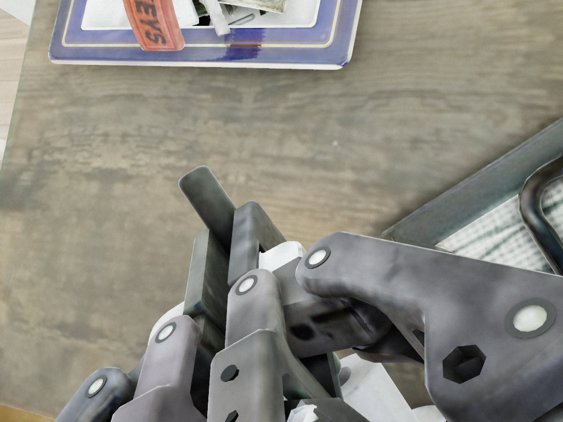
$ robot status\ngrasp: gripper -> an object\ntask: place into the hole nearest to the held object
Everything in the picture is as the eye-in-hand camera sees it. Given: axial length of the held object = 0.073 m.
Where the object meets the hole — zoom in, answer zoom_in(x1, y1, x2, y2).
zoom_in(300, 322, 400, 422)
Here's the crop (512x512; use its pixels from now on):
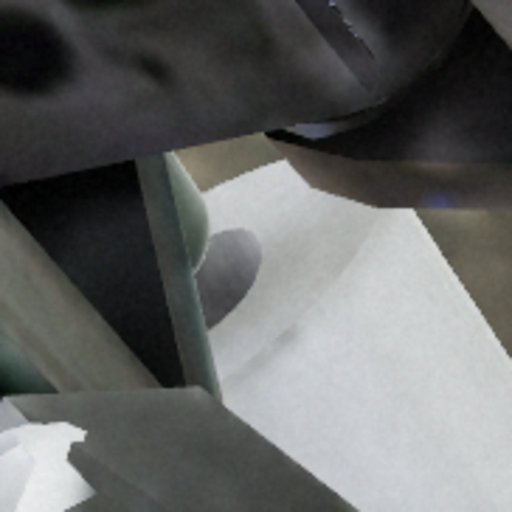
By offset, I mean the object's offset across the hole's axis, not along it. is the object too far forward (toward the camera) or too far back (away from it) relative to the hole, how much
too far forward, 2.4 mm
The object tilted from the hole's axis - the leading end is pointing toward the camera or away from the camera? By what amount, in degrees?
0°
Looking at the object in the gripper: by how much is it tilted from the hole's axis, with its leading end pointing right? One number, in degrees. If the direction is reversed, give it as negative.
1
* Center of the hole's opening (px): (179, 298)
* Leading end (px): (151, 281)
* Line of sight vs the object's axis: 71°
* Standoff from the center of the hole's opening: 2.6 mm
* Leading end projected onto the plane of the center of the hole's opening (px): (175, 318)
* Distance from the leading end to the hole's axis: 2.5 mm
